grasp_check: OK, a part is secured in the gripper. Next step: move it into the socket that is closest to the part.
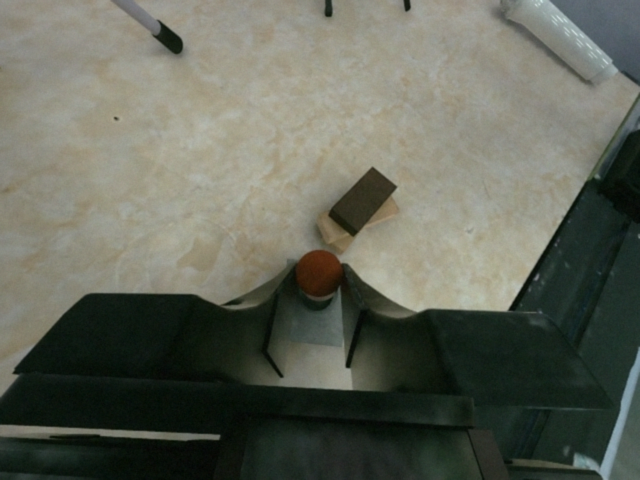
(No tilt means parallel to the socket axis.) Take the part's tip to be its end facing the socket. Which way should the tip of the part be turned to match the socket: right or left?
Left
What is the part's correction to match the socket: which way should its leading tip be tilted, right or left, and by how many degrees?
Left, 9 degrees
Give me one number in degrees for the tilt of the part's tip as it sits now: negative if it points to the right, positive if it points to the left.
-9°
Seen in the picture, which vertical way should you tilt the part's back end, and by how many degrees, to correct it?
Down, 4°
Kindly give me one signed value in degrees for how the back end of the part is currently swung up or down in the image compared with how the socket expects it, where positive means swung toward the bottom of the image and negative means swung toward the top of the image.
-4°
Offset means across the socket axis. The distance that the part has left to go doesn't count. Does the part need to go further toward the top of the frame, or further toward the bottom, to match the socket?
Further toward the bottom
